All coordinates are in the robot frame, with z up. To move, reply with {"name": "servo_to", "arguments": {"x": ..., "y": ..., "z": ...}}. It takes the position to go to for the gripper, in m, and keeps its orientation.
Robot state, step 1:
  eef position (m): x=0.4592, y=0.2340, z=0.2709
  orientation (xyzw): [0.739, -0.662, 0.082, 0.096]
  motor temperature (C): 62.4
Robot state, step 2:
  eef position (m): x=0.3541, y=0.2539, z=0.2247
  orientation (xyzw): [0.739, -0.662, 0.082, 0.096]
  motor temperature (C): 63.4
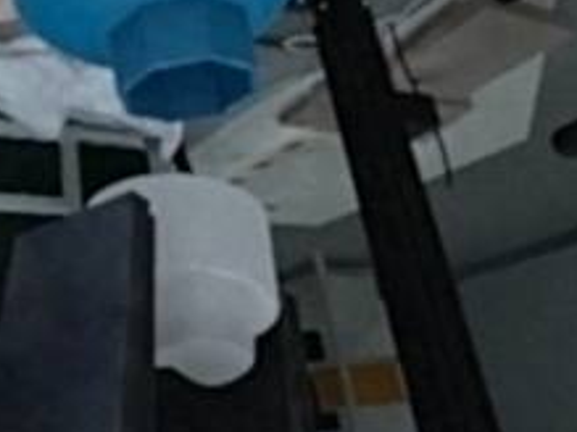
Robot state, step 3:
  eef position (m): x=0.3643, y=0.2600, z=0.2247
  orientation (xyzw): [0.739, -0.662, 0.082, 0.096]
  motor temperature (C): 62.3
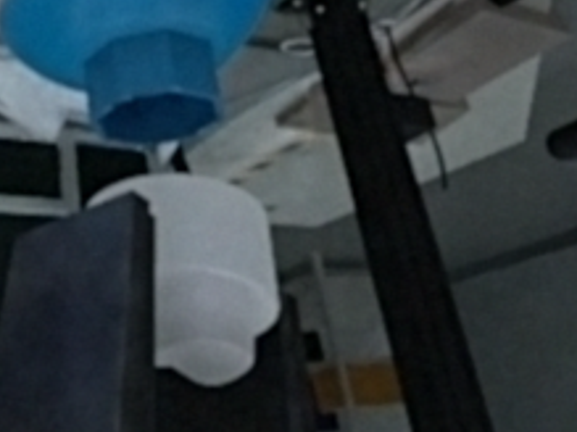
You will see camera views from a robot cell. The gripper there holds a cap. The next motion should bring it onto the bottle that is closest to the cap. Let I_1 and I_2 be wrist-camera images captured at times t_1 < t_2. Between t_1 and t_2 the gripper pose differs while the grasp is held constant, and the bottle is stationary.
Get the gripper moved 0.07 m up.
{"name": "servo_to", "arguments": {"x": 0.3643, "y": 0.2600, "z": 0.2947}}

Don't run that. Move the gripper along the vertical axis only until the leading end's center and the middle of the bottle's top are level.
{"name": "servo_to", "arguments": {"x": 0.3643, "y": 0.2600, "z": 0.2038}}

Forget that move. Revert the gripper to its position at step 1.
{"name": "servo_to", "arguments": {"x": 0.4592, "y": 0.2340, "z": 0.2709}}
